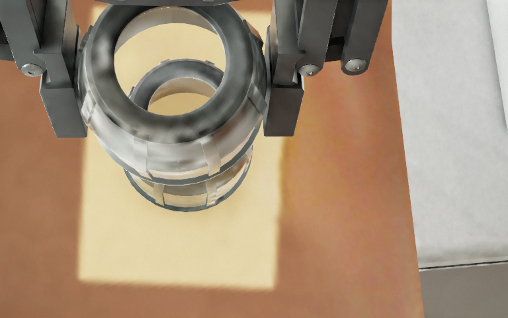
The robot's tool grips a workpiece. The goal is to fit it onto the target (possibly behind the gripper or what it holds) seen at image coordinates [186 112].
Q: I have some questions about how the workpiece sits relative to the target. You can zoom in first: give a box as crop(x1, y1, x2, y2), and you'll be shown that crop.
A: crop(0, 0, 280, 280)
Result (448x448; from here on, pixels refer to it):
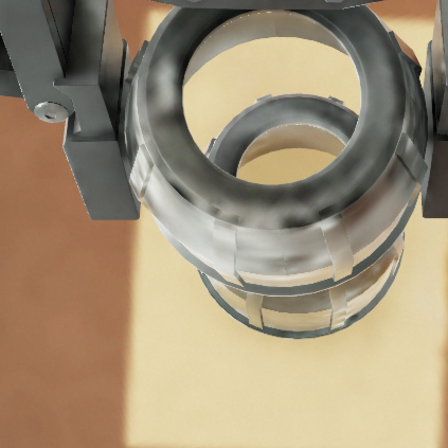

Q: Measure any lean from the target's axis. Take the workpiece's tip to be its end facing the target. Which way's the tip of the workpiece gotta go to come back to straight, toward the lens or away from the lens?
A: Toward

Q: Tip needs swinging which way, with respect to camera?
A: Toward the camera.

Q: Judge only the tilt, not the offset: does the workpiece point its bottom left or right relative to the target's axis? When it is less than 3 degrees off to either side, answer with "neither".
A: neither

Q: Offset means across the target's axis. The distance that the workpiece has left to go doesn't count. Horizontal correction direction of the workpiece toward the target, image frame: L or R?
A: R

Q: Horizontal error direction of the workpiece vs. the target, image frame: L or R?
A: L

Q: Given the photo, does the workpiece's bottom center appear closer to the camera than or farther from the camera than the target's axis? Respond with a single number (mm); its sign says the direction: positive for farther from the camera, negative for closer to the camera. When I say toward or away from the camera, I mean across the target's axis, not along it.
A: -2

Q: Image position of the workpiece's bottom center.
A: [283, 155]

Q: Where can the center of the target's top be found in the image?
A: [298, 179]

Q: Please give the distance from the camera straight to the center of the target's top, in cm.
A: 22.8 cm

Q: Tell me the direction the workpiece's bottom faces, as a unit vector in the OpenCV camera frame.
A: [-0.07, 0.09, 0.99]

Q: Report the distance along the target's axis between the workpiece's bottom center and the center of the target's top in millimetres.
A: 24 mm

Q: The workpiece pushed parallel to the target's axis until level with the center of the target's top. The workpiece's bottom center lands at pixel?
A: [284, 192]

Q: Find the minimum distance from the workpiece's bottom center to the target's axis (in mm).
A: 3 mm
